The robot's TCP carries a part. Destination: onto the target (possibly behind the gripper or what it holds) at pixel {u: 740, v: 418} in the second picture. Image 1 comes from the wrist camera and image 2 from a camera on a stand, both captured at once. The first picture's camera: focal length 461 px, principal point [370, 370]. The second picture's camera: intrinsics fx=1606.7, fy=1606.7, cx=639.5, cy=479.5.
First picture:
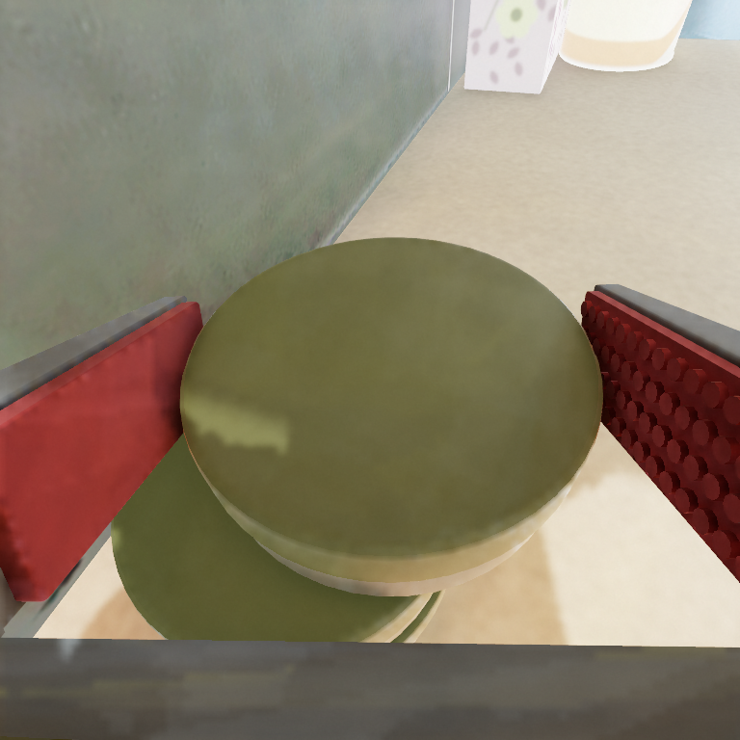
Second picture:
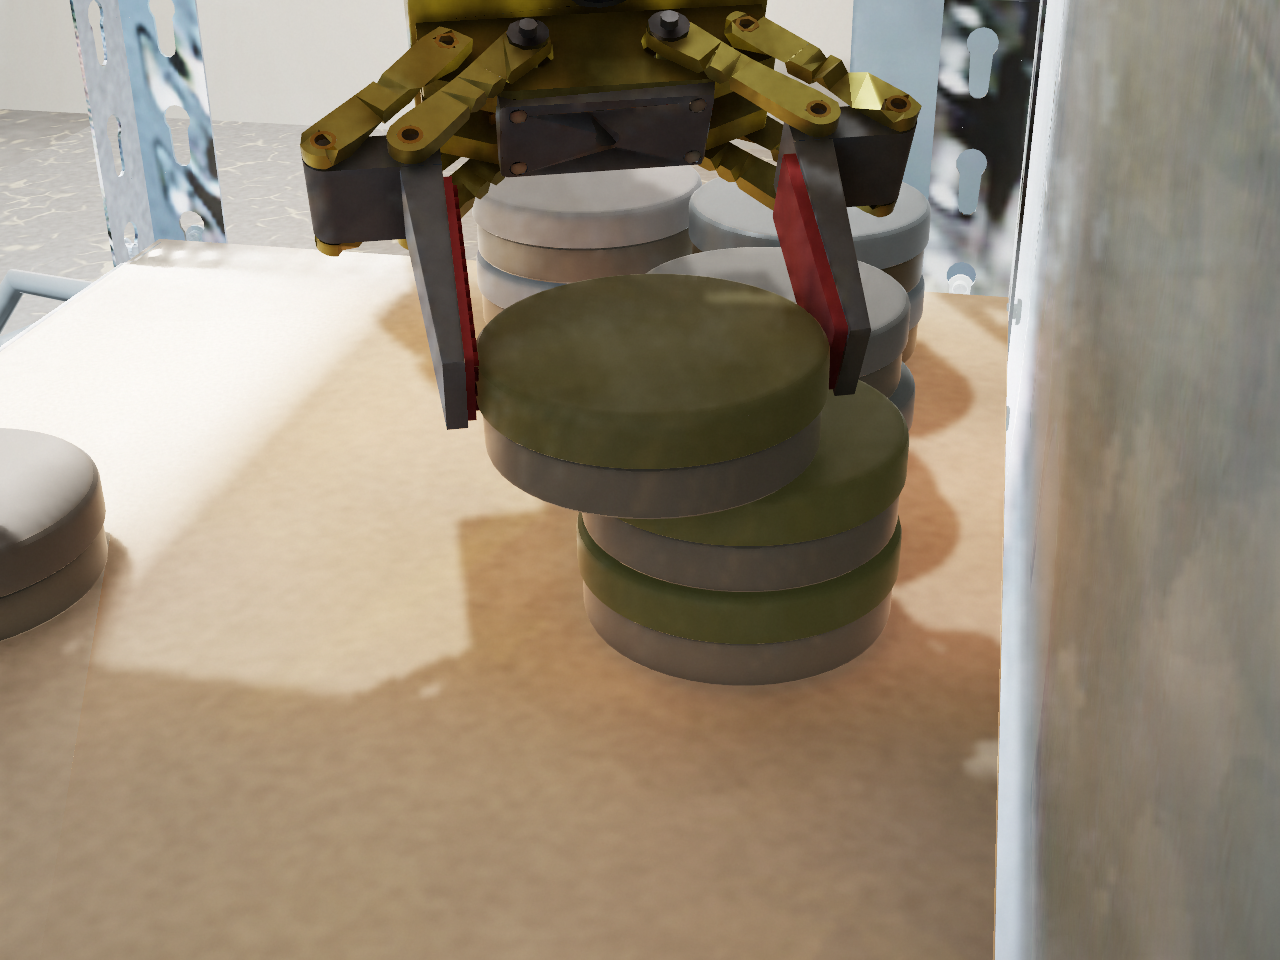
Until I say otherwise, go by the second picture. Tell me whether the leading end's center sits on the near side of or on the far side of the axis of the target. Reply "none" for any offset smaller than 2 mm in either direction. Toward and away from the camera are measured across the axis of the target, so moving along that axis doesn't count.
near side

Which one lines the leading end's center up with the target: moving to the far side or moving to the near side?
far side
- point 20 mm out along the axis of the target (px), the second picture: [742, 340]

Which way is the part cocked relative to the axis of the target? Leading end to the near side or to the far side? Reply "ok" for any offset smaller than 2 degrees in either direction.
ok

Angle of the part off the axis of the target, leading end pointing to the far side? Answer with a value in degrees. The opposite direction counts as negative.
+1
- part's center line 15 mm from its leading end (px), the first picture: [387, 380]
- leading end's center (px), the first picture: [388, 422]
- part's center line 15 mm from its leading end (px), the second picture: [651, 378]

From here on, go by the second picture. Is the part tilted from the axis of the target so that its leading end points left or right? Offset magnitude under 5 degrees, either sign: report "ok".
ok
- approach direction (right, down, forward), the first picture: [0.07, 0.65, 0.76]
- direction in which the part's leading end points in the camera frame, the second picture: [0.02, 0.87, 0.49]
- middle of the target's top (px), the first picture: [288, 461]
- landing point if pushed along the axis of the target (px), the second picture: [652, 442]
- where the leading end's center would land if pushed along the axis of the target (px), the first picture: [388, 425]
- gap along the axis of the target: 1.3 mm
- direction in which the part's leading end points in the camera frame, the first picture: [0.05, 0.67, 0.74]
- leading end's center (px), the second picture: [652, 437]
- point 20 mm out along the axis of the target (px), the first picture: [267, 408]
